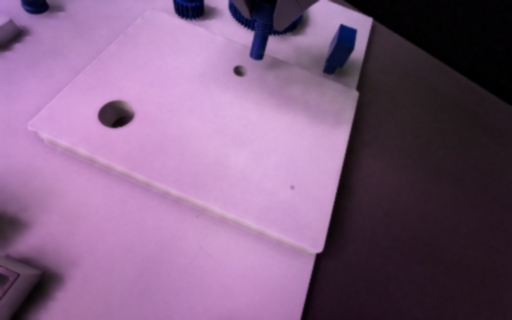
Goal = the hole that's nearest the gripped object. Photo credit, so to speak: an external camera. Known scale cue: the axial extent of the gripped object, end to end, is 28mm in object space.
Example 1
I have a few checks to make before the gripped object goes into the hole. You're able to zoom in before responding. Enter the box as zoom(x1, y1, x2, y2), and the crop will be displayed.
zoom(210, 0, 310, 100)
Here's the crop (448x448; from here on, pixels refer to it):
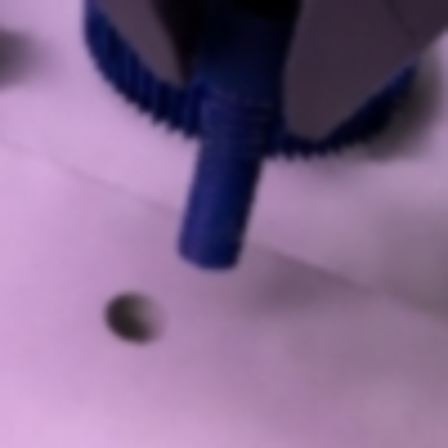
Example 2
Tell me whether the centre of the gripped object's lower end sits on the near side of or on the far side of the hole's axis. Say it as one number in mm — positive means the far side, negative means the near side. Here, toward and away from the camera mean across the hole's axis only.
1
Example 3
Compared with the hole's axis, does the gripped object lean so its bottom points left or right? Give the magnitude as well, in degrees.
4° left
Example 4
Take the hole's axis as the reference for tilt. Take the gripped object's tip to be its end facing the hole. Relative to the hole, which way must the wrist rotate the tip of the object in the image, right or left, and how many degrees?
Right, 4 degrees
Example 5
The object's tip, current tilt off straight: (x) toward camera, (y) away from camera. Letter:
x
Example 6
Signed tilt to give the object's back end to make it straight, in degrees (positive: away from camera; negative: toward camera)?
-16°
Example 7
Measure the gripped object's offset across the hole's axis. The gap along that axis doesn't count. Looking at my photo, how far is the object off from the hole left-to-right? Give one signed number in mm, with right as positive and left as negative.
+8 mm
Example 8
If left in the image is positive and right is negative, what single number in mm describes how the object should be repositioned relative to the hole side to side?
+8 mm
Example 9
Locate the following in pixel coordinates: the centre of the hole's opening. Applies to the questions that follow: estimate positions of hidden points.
(138, 317)
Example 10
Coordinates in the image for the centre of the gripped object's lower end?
(207, 254)
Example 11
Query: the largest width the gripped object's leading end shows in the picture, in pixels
63
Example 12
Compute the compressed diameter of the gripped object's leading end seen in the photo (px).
28
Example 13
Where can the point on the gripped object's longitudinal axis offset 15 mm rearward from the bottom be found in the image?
(236, 130)
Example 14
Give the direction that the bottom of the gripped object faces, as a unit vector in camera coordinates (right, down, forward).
[-0.23, 0.63, 0.75]
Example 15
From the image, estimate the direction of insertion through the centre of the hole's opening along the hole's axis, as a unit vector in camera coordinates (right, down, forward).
[-0.15, 0.40, 0.90]
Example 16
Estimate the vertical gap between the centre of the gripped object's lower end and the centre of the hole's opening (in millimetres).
11
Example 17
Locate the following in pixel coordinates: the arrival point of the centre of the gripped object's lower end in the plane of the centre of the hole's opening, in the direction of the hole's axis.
(195, 320)
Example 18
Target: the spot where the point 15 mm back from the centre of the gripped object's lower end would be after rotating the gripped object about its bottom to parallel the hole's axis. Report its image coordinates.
(226, 147)
